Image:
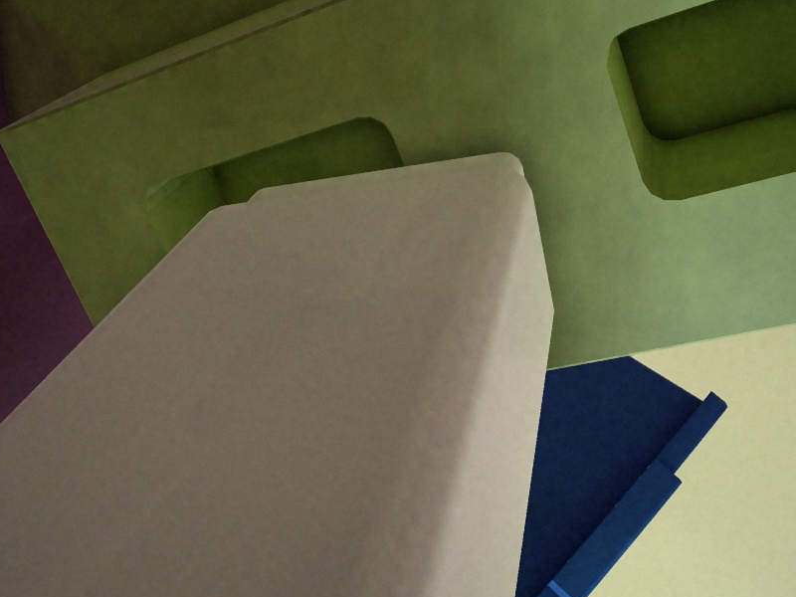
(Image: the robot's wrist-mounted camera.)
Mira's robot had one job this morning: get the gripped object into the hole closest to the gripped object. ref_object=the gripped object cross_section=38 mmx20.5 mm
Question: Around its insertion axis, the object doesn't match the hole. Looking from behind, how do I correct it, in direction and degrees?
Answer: Counter-clockwise by 8°
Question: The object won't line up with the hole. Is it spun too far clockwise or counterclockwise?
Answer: It's spun 8° too far clockwise.
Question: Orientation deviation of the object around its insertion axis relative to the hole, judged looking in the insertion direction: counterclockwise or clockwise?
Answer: clockwise
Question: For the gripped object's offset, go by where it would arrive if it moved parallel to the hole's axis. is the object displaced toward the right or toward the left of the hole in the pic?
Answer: toward the right
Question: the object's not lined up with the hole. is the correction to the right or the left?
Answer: to the left
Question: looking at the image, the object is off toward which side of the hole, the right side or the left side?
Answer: the right side
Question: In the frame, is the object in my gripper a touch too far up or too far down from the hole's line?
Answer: up
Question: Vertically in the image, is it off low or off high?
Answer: High
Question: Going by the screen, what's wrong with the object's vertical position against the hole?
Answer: It's high
